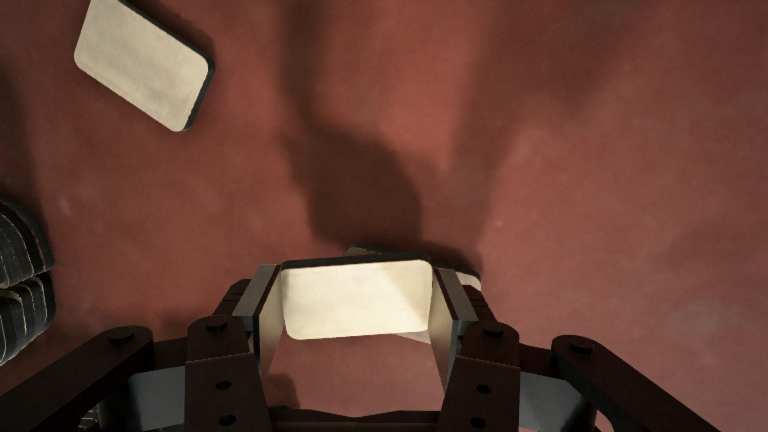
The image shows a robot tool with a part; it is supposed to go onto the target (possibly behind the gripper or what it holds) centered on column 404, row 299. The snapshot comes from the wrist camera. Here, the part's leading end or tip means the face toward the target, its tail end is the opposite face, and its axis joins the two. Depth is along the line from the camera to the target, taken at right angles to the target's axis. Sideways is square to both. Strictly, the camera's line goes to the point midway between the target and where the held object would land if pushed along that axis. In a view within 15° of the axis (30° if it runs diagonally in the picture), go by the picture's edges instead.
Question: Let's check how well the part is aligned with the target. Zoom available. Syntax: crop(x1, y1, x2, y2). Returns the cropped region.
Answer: crop(170, 62, 540, 432)
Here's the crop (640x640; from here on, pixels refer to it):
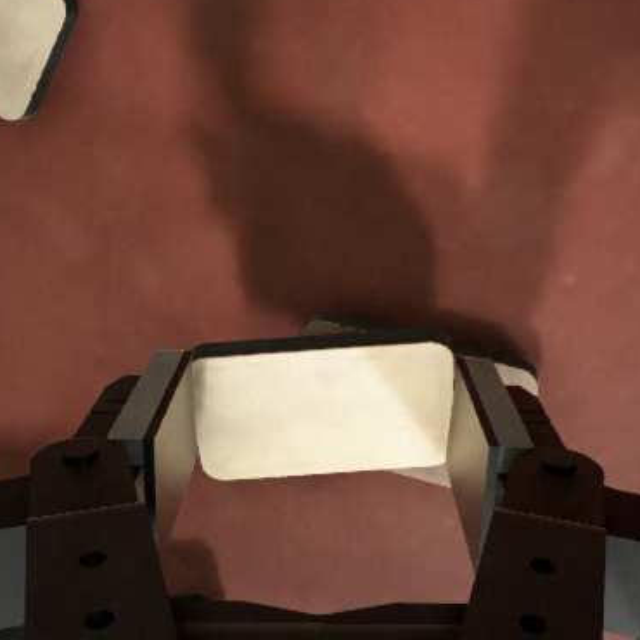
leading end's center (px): (323, 397)
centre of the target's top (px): (406, 410)
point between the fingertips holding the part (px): (323, 412)
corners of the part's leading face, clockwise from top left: (182, 344), (450, 324), (453, 447), (208, 464)
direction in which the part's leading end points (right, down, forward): [-0.03, -0.50, 0.87]
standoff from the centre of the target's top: 11.5 mm
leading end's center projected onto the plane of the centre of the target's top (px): (340, 374)

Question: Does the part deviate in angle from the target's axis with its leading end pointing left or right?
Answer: left

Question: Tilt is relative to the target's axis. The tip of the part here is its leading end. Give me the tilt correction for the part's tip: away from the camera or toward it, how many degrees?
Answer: Away from the camera, 6°

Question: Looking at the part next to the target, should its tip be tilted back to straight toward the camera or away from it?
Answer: Its tip should be tilted back away from the camera.

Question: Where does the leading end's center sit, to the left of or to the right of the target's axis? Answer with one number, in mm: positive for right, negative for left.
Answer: -14.9

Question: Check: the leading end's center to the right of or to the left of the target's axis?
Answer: left

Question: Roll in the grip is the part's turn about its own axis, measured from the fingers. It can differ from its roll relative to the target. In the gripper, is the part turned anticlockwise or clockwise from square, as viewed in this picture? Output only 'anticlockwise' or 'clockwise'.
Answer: anticlockwise

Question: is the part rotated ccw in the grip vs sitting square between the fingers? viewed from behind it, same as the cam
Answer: yes

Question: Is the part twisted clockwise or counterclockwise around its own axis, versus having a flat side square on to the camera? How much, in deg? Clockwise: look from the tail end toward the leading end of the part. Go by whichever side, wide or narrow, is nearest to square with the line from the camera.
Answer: counterclockwise, 7°

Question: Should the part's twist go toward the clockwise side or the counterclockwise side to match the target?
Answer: clockwise
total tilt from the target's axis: 21°
